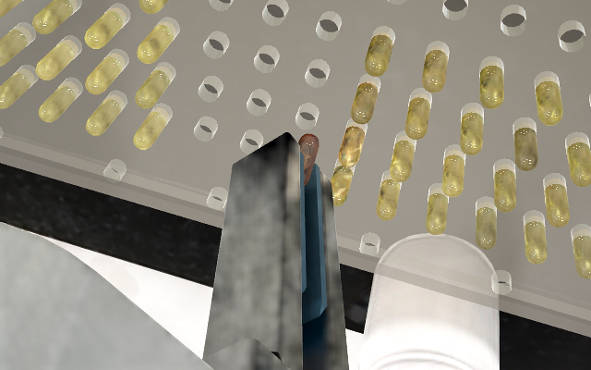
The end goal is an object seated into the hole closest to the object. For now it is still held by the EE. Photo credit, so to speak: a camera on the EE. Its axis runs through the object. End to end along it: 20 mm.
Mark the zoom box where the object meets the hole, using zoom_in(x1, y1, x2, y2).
zoom_in(260, 80, 360, 180)
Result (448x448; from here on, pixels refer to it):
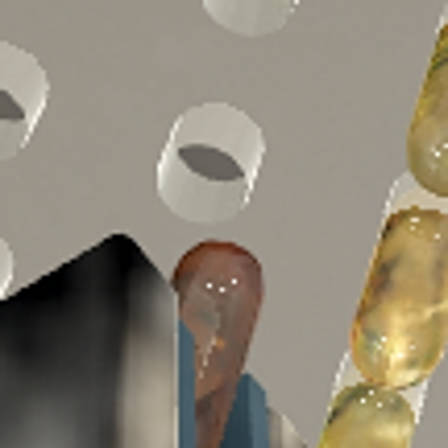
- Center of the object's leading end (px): (227,254)
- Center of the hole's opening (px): (202,184)
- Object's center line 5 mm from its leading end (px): (211,307)
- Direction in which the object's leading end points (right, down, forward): [0.22, -0.72, 0.66]
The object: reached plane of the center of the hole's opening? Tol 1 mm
No
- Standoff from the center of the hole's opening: 11 mm
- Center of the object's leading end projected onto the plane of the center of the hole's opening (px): (260,165)
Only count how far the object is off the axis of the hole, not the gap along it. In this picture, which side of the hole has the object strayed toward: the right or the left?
It has strayed toward the right.
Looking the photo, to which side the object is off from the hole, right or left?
Right
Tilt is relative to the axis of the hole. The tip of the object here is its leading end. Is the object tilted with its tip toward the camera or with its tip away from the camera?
It's tilted 9° with its tip toward the camera.
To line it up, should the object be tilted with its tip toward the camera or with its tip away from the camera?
Tilt it 9° with its tip away from the camera.
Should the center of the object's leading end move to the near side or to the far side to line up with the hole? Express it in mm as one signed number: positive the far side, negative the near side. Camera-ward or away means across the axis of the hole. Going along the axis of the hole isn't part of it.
3
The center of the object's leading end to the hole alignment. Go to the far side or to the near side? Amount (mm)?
Far side, 3 mm
